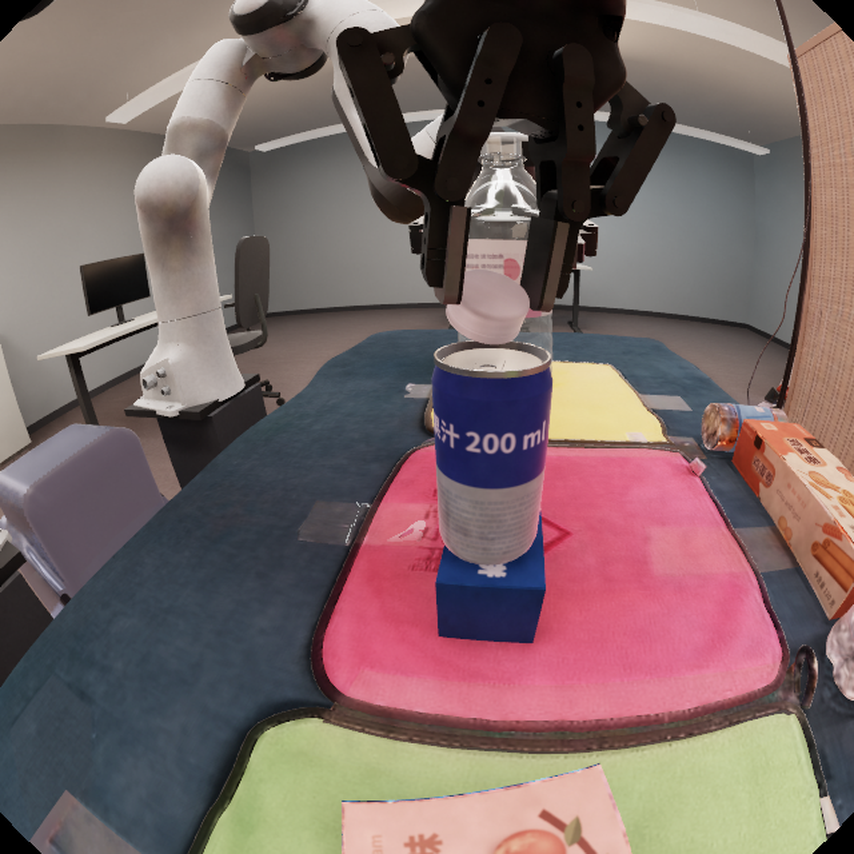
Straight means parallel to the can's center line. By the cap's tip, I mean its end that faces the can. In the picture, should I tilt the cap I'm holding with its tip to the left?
No
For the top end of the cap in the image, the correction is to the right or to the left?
left
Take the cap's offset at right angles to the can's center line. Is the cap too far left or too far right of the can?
left
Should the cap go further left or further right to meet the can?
right
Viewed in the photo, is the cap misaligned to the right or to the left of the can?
Left
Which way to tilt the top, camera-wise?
Away from the camera.
